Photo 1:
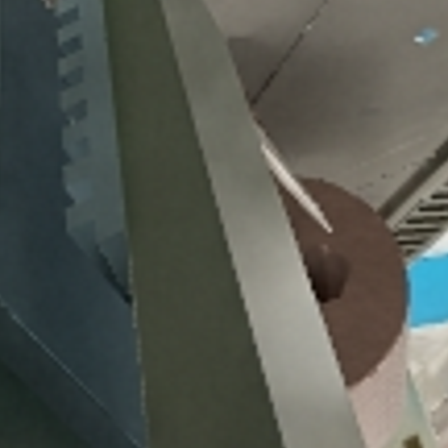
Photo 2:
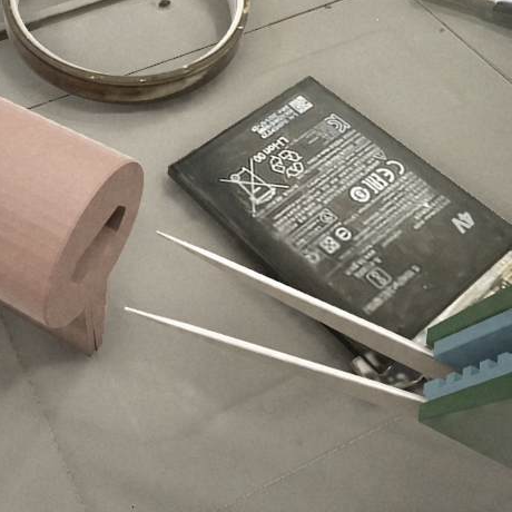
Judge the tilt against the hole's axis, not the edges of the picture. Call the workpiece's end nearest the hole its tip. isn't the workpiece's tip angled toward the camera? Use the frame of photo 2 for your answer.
yes
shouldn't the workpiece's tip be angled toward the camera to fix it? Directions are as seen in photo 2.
no
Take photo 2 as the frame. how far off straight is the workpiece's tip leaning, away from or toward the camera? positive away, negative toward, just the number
-11°
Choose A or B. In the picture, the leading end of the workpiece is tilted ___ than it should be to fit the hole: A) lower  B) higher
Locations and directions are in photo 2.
A
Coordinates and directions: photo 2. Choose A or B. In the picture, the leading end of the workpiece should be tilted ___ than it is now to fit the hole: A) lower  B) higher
B
